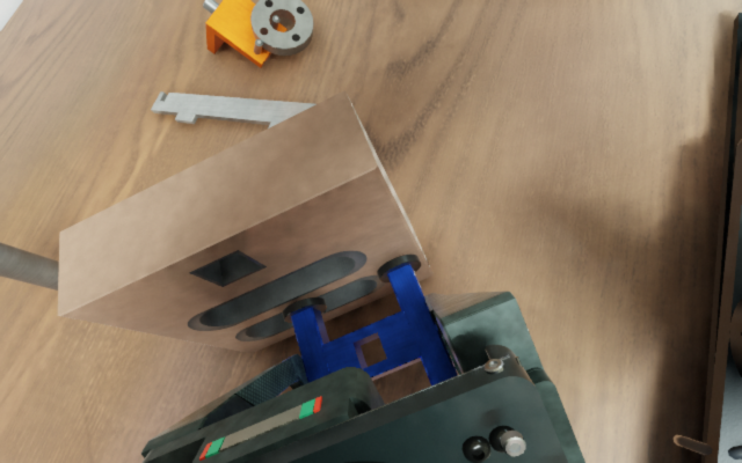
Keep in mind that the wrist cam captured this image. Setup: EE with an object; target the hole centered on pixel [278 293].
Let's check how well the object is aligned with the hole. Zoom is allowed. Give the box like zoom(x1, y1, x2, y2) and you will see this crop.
zoom(30, 23, 470, 463)
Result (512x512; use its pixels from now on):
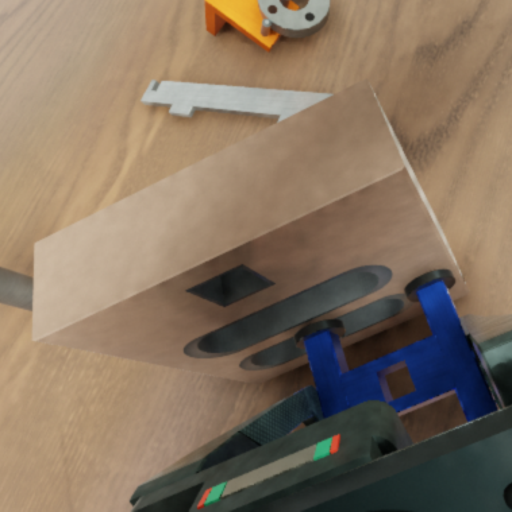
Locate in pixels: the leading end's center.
(372, 306)
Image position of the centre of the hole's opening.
(288, 314)
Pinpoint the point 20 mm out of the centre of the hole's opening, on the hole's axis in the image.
(300, 362)
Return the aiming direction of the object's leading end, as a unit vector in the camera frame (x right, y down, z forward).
[-0.33, -0.84, 0.43]
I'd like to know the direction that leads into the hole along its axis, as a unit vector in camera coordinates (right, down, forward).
[-0.32, -0.83, 0.45]
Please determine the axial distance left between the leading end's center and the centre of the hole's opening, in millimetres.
2.1
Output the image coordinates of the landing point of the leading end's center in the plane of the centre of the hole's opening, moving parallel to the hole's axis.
(371, 301)
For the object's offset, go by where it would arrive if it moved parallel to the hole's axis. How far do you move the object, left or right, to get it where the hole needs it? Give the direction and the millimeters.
33.6 mm left
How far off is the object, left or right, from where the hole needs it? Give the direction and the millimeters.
33.6 mm right
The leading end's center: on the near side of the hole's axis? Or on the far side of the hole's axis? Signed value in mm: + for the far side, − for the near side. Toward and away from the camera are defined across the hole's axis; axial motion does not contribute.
13.1
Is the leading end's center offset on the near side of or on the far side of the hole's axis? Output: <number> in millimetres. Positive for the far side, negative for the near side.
13.1
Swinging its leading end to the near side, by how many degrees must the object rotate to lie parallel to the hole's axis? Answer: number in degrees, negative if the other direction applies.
-1
